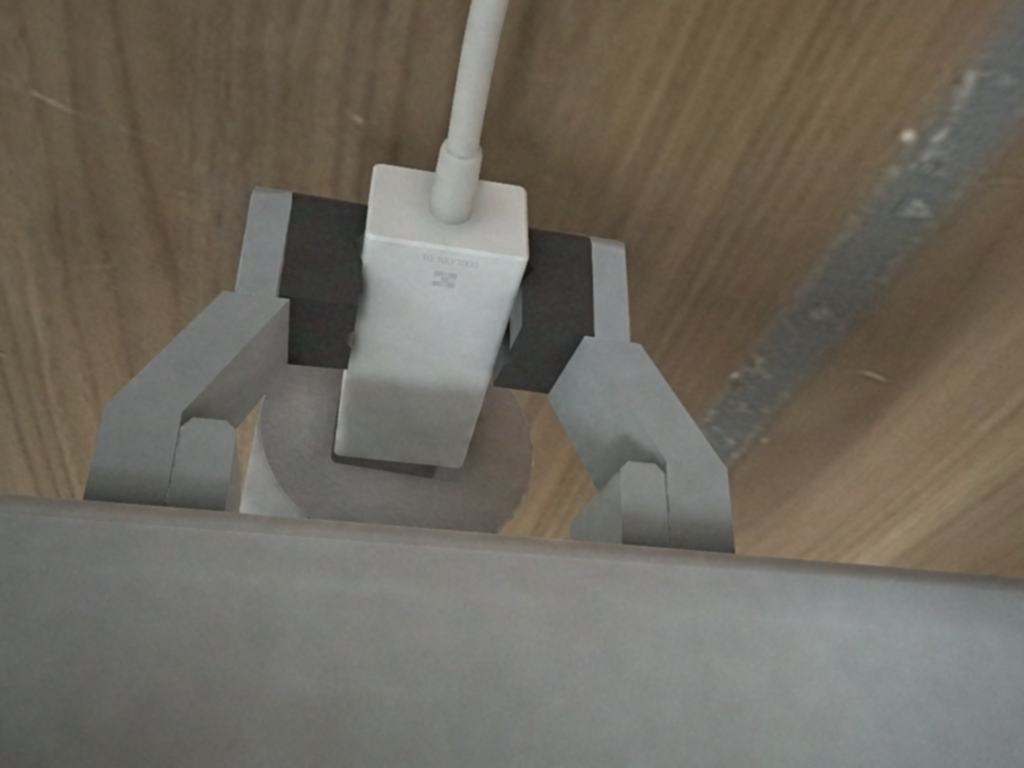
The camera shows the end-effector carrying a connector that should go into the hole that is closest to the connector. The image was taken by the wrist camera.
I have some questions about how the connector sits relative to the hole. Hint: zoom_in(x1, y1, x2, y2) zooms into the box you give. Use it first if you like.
zoom_in(170, 60, 680, 570)
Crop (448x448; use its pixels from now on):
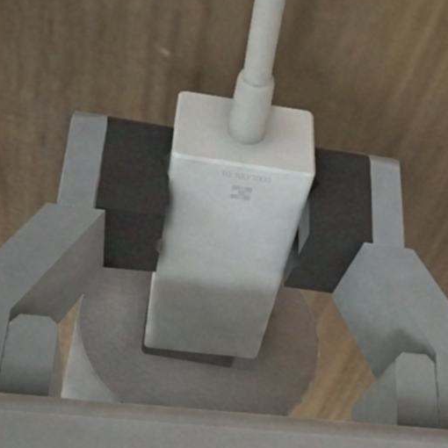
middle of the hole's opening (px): [204, 325]
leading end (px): [203, 320]
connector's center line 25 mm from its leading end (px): [220, 236]
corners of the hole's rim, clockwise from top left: [150, 279], [261, 300], [259, 372], [140, 353]
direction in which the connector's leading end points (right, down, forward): [-0.21, 0.59, 0.78]
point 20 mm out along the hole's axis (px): [229, 262]
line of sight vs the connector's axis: 35 degrees
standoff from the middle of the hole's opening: 2 mm
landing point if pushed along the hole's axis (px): [200, 326]
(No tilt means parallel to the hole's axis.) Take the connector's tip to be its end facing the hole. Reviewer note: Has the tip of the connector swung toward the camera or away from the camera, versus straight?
The tip has swung 2° away from the camera.
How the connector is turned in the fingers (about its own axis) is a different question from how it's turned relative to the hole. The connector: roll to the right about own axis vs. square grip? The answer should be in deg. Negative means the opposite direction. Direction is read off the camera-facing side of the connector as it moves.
-1
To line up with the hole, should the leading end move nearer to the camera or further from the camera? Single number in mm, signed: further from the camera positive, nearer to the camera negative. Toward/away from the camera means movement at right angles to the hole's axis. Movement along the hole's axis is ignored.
1
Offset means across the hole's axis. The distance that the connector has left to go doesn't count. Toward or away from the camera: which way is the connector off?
Toward the camera
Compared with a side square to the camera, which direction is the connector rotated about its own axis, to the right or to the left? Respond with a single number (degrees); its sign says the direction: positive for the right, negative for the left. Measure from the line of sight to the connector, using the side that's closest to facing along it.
7
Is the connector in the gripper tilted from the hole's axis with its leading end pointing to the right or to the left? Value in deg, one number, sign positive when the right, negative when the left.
6
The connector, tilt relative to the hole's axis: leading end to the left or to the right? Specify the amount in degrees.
right, 6 degrees
